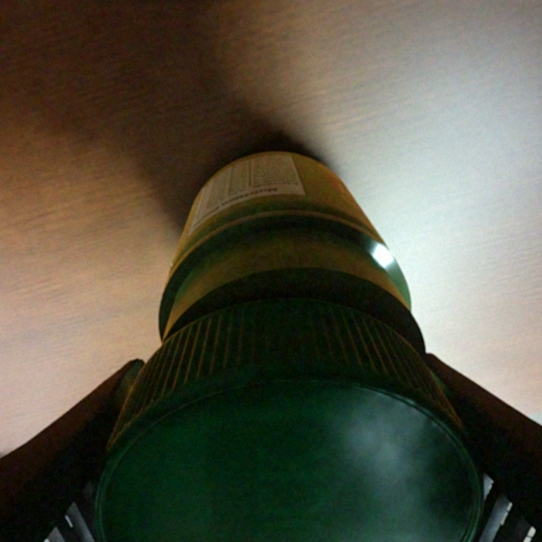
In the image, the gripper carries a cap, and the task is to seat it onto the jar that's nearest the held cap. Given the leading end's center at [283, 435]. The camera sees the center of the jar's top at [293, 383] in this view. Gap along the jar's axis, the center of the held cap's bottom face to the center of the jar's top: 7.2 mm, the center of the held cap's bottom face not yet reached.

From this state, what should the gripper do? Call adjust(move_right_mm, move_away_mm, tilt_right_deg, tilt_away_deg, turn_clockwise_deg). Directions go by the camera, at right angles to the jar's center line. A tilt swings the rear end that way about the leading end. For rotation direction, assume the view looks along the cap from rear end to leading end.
adjust(3.3, -7.8, 0, 8, 0)
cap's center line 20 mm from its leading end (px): [289, 529]
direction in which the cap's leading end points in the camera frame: [-0.03, -0.39, 0.92]
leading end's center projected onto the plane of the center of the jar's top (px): [281, 407]
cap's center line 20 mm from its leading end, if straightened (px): [291, 539]
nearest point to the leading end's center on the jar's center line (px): [296, 410]
